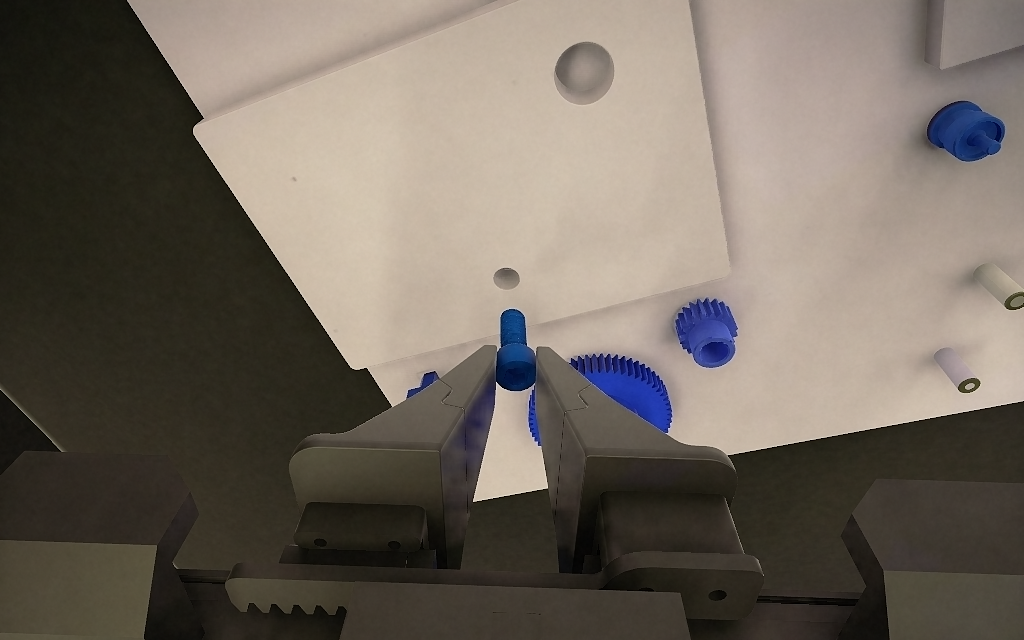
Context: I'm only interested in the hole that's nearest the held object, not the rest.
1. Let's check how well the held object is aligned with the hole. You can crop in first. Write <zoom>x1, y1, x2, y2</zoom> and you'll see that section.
<zoom>460, 240, 600, 380</zoom>
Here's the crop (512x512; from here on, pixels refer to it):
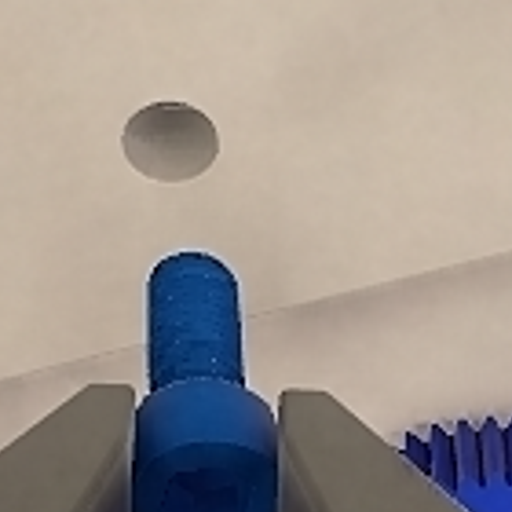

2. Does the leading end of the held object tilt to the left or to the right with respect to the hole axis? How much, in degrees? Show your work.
Leading end at (192, 286)
20 mm back along its center line: (201, 432)
If it were straight, that would be at (182, 431)
The difference has a component of 18.1 px to the right
At about 12.03 px/mm, that's 18.1 / 12.03 = 1.5 mm
Its back end leans asin(1.5 / 20) = 4° that way, so its leading end points to the left
So: 4 degrees left

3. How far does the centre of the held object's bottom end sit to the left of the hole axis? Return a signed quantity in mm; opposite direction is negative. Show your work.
Leading end at (192, 286), hole at (170, 143)
Gap along the axis ≈ 21.2 mm
Pushed straight in, it lands at (201, 156)
Its miss has a component of 32.2 px to the right
Scale that way ≈ 10.22 px/mm
Offset = 32.2 / 10.22 = 3.2 mm
So: -3.2

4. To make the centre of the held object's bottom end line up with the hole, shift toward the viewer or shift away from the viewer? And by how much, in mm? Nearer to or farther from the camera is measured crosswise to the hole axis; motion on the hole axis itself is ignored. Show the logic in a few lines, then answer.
Leading end at (192, 286), hole at (170, 143)
Gap along the axis ≈ 21.2 mm
Pushed straight in, it lands at (201, 156)
Its miss has a component of 10.0 px away from the viewer
Scale that way ≈ 8.52 px/mm
Offset = 10.0 / 8.52 = 1.2 mm
So: 1.2 mm toward
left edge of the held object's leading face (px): (146, 285)
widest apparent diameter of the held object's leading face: 92 px
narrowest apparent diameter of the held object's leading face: 72 px
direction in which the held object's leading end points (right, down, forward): [-0.03, -0.61, 0.79]
